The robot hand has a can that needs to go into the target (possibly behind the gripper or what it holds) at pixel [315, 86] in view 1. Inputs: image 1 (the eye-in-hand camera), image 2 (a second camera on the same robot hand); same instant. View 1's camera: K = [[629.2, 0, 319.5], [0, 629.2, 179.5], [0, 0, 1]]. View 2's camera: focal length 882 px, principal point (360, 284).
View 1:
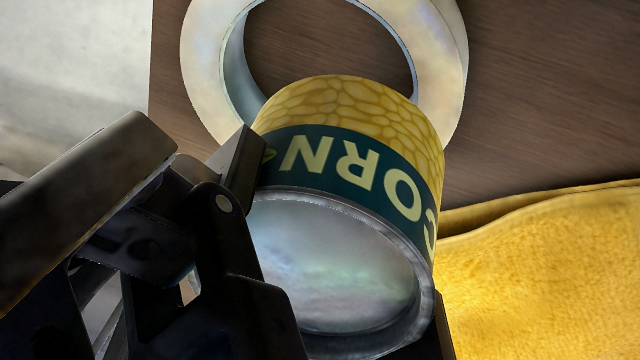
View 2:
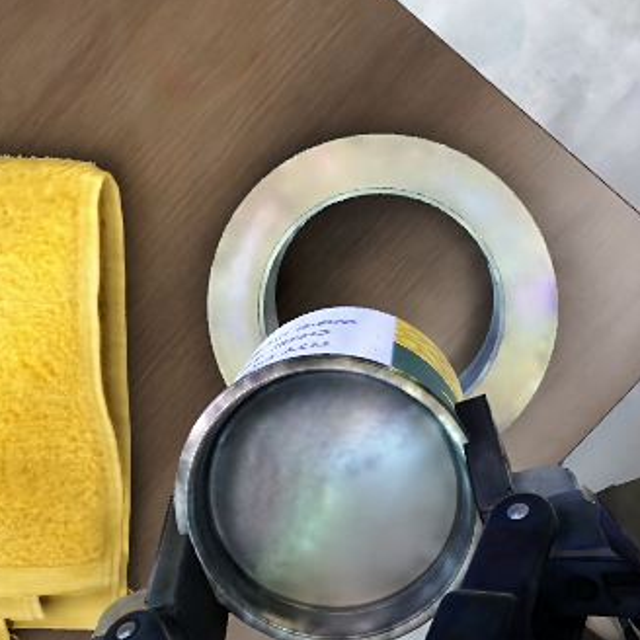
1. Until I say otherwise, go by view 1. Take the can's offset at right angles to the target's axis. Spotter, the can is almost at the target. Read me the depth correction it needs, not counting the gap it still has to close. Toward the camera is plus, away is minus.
-9.7 mm

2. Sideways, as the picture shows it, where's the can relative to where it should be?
Too far right

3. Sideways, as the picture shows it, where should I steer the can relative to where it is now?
Further left

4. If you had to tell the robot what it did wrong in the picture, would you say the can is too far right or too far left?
I'd say it's too far right.
